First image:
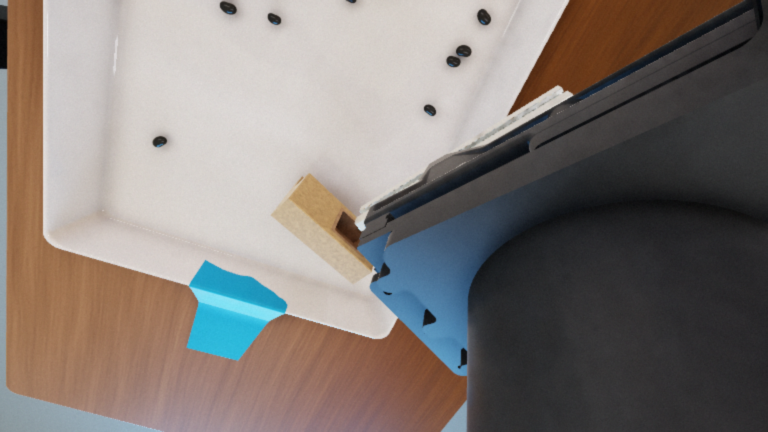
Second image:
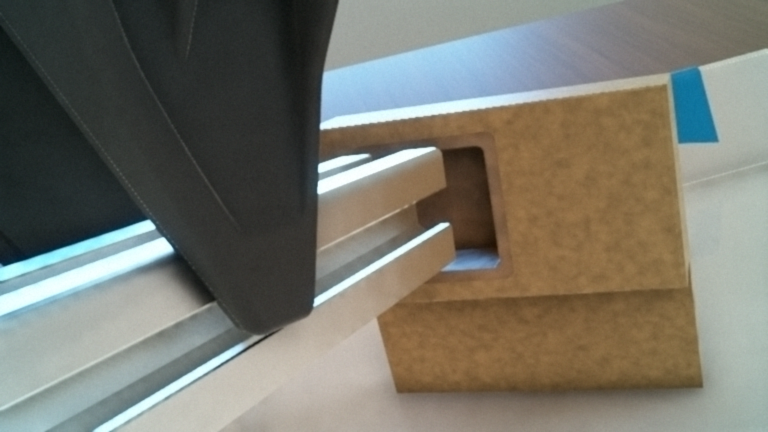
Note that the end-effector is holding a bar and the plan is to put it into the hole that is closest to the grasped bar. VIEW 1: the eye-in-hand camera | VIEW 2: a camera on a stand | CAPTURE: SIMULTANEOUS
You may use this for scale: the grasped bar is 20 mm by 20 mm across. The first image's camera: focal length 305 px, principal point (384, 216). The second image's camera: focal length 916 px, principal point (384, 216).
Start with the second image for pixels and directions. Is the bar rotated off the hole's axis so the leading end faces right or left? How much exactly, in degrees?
Right, 6°

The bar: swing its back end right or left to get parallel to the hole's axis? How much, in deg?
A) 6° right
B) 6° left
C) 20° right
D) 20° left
A

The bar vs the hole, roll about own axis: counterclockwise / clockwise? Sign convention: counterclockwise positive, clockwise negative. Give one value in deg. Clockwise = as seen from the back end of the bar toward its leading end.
0

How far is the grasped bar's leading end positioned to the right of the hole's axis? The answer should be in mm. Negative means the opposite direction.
-2.6

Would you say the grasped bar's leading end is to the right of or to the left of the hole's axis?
Left

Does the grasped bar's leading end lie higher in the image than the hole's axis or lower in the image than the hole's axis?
Higher

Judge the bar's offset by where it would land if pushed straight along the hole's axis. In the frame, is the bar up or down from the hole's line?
It's up from the line in the frame.

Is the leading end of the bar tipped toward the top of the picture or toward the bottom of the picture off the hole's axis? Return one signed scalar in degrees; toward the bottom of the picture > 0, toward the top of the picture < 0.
2

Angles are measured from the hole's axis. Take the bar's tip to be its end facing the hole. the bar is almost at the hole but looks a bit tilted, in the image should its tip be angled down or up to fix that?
its tip should be angled up.
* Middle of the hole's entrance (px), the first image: (352, 231)
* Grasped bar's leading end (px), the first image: (368, 225)
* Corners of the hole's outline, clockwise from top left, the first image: (343, 210), (367, 233), (361, 253), (334, 229)
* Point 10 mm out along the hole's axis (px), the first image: (362, 223)
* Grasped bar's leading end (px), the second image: (395, 209)
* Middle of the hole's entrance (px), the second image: (431, 212)
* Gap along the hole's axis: 13.9 mm
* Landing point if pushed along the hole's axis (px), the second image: (418, 191)
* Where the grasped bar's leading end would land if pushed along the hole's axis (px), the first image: (352, 237)
